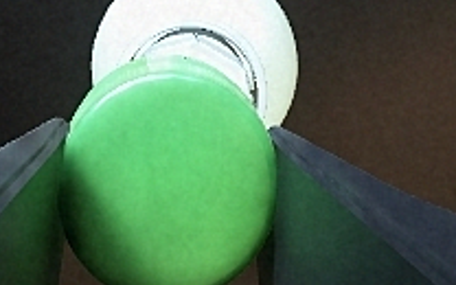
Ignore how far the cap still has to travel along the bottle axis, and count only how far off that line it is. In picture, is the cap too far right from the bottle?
No

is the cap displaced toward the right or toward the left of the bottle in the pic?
toward the left

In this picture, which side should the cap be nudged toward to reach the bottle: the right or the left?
It should be nudged toward the right.

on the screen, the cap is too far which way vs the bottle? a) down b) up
a

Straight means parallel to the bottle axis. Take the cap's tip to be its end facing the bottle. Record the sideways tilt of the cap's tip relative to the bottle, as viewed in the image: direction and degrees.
Left, 5°

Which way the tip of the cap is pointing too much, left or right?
It points too much to the left.

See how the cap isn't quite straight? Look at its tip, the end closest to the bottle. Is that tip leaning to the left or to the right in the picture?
Left
